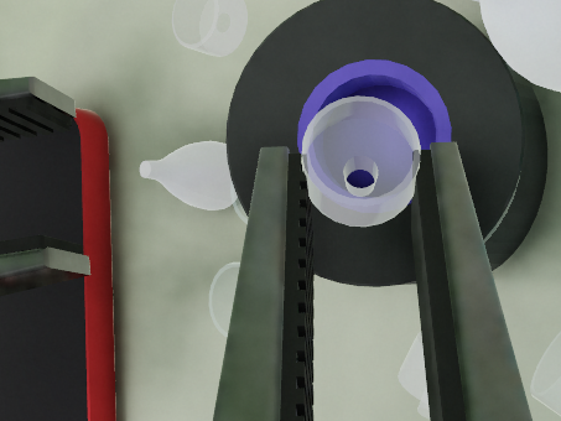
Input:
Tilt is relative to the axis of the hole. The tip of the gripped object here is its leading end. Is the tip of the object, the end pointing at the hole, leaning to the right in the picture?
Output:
No
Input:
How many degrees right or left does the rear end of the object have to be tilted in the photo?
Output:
9° left.
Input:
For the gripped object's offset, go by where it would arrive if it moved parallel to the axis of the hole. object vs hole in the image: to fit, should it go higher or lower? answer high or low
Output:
high
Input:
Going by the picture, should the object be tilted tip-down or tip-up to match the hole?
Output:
tip-up
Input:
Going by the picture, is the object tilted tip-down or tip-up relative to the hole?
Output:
tip-down
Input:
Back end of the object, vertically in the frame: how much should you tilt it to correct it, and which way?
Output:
13°, down
